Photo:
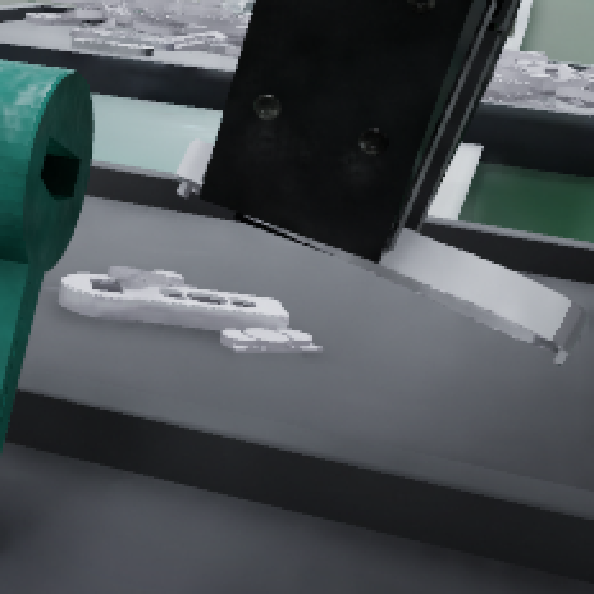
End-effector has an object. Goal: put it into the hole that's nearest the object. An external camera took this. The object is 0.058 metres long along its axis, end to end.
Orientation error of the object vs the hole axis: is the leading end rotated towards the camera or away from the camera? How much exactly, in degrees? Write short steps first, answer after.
If it were straight, the object would be seen about 77° from end-on
It's seen about 77° from end-on
Its rear end leans 77 - 77 = 0°
=> 0 degrees
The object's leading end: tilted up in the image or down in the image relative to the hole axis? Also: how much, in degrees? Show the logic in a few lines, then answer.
Leading end at [189, 170]
50 mm back along its center line: [518, 315]
If it were straight, that would be at [549, 227]
The difference has a component of 91.5 px down in the image
At about 7.24 px/mm, that's 91.5 / 7.24 = 12.6 mm
Its rear end leans asin(12.6 / 50) = 15° that way, so its leading end points up in the image
=> 15 degrees up
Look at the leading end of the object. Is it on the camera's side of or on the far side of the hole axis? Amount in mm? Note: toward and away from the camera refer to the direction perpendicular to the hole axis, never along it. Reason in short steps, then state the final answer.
Leading end at [189, 170], hole at [60, 173]
Gap along the axis ≈ 20.7 mm
Pushed straight in, it lands at [60, 150]
Its miss has a component of 3.7 px towards the camera
Scale that way ≈ 1.9 px/mm
Offset = 3.7 / 1.9 = 1.9 mm
=> 1.9 mm to the camera's side
